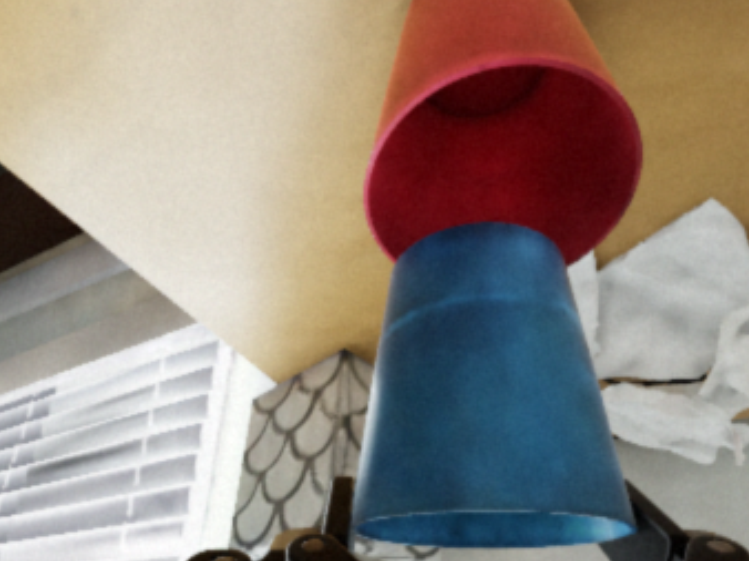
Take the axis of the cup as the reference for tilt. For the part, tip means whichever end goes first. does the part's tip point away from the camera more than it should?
no

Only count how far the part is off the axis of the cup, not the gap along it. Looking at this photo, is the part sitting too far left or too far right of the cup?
It's sitting too far left.

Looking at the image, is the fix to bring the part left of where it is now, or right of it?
The fix is to bring it right.

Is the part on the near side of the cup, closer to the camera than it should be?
No

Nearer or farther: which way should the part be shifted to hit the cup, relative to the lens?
Nearer
